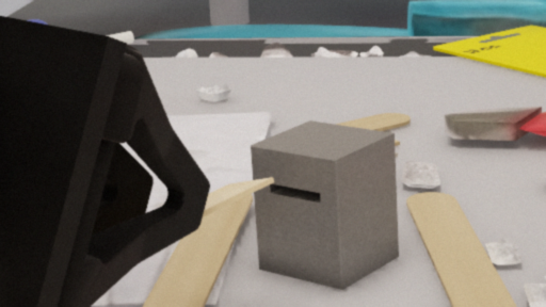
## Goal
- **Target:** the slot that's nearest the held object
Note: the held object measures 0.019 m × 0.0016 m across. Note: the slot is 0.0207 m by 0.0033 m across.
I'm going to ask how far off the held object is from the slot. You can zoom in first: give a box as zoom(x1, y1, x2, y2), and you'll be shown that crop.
zoom(160, 60, 360, 260)
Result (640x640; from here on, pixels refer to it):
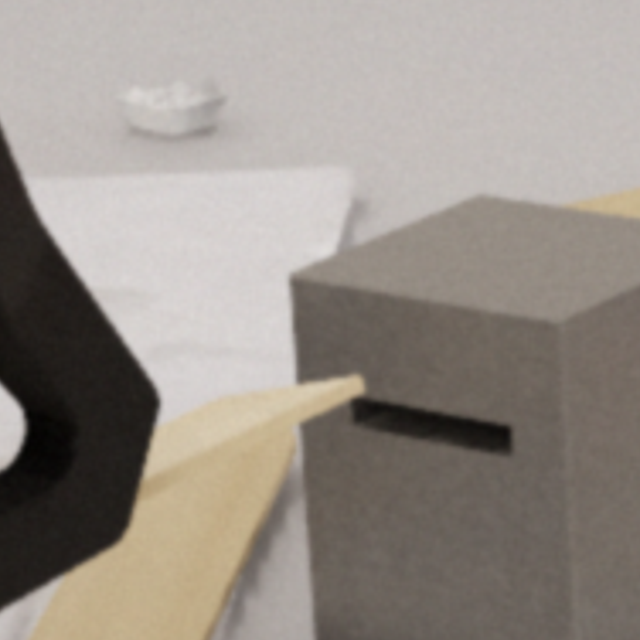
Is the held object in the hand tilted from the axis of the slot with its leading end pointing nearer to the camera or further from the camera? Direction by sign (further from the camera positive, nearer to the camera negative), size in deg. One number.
-1
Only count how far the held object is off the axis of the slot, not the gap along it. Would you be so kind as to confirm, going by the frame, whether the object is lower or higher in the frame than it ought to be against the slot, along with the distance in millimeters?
Higher, 8.7 mm
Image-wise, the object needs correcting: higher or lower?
Lower
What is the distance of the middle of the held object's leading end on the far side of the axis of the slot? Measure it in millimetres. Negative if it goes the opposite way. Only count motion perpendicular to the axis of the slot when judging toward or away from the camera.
-6.3
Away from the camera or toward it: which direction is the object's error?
Toward the camera.
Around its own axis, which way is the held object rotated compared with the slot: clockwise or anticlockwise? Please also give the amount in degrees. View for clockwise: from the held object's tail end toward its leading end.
anticlockwise, 16°
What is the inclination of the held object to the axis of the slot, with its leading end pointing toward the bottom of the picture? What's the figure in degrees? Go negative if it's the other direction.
-1
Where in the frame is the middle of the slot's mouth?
[430, 426]
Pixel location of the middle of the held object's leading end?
[291, 394]
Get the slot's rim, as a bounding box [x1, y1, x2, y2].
[351, 395, 512, 457]
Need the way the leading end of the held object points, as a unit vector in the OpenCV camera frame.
[0.62, -0.29, 0.73]
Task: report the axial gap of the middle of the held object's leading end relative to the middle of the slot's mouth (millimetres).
23.3 mm
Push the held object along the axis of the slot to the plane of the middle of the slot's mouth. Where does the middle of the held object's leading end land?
[436, 329]
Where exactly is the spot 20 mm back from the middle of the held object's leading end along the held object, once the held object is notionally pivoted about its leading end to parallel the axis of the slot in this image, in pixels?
[156, 454]
